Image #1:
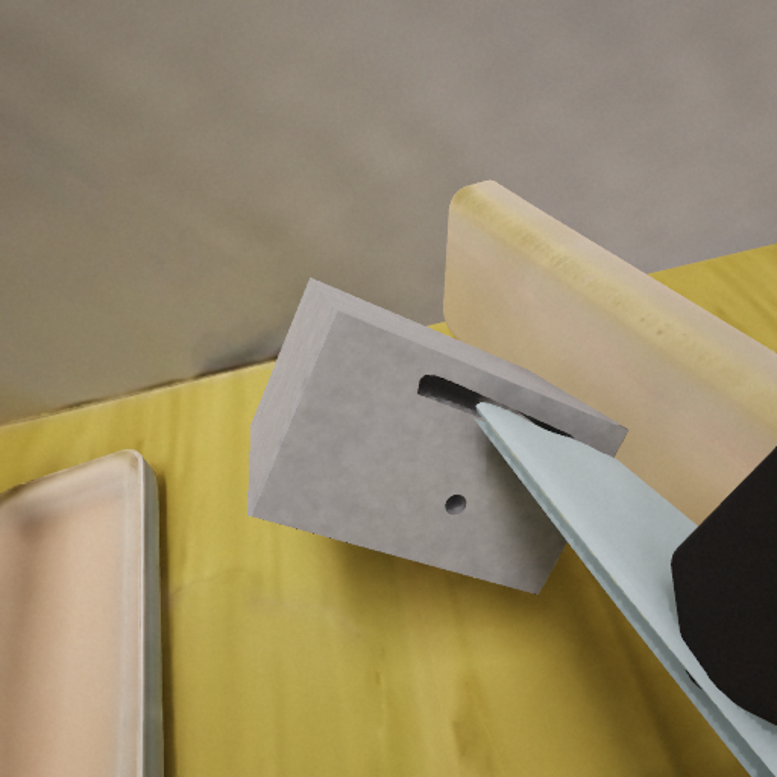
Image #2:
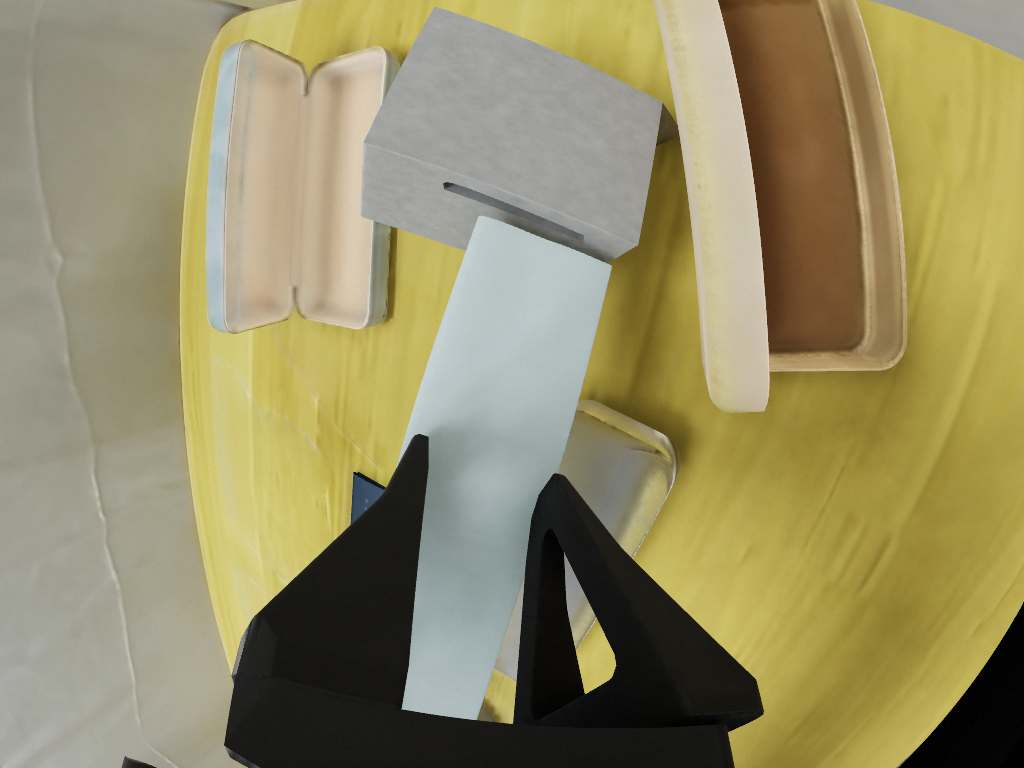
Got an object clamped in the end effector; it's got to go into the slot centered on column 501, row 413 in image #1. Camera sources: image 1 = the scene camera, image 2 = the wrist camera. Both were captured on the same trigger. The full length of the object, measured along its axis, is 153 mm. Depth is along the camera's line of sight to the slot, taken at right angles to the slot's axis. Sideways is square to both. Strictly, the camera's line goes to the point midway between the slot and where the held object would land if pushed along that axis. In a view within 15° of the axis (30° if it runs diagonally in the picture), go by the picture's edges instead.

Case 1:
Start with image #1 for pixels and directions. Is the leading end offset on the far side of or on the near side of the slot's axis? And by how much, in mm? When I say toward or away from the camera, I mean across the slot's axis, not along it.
far side, 10.8 mm

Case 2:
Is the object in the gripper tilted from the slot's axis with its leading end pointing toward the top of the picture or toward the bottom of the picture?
up

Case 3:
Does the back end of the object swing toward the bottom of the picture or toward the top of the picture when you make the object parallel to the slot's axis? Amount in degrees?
up, 4 deg
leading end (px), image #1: [550, 436]
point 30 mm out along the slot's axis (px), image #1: [565, 467]
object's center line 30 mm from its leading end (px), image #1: [623, 507]
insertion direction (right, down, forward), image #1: [-0.21, -0.29, 0.93]
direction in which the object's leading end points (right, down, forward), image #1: [-0.18, -0.36, 0.92]
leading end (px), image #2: [549, 240]
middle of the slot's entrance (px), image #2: [516, 210]
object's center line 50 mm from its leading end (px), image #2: [499, 411]
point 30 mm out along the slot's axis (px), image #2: [488, 308]
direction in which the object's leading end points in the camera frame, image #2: [0.27, -0.96, 0.08]
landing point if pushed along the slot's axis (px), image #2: [553, 224]
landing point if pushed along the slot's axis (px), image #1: [540, 428]

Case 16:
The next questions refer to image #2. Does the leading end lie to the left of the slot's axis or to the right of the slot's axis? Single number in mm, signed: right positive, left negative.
+11.0

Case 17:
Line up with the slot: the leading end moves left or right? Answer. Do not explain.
left
